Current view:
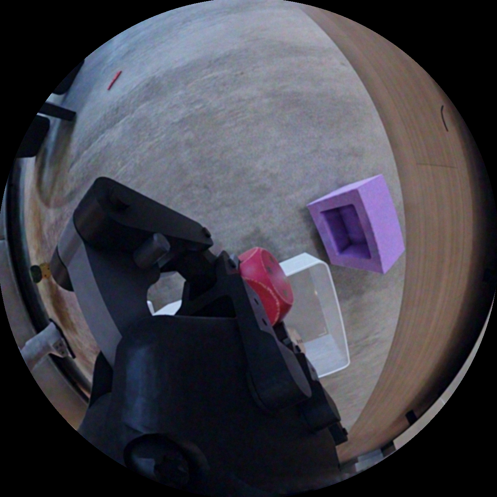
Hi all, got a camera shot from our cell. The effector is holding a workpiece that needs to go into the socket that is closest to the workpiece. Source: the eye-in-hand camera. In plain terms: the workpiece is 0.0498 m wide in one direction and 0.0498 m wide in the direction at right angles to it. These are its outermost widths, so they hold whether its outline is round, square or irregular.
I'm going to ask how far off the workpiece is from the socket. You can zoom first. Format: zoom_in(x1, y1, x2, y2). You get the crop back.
zoom_in(200, 110, 430, 340)
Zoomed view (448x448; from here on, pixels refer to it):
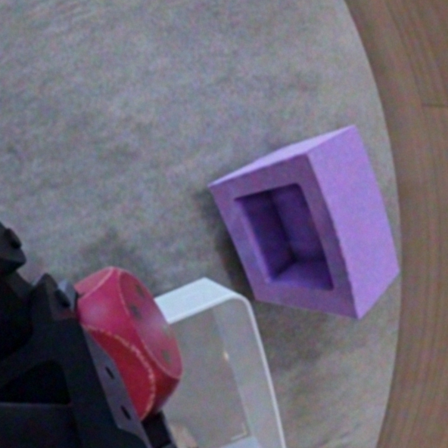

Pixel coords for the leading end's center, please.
[153, 322]

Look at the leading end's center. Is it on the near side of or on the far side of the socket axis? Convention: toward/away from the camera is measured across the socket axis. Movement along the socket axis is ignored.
near side

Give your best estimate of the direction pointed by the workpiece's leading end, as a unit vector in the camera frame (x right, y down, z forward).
[0.80, -0.51, -0.32]

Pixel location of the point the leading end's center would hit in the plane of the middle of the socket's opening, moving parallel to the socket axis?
[298, 227]

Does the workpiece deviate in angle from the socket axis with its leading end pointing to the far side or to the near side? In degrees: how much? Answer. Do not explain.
28 deg to the near side

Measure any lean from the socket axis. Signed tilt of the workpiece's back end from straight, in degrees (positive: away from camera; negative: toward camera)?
+28°

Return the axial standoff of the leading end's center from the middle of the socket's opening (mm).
82.7

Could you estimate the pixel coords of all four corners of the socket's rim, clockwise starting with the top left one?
[231, 198], [299, 181], [335, 291], [265, 283]

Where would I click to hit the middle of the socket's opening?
[281, 240]

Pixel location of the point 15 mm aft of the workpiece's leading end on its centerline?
[120, 340]

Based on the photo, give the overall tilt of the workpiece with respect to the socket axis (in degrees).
28

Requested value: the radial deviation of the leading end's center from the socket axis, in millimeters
16.6
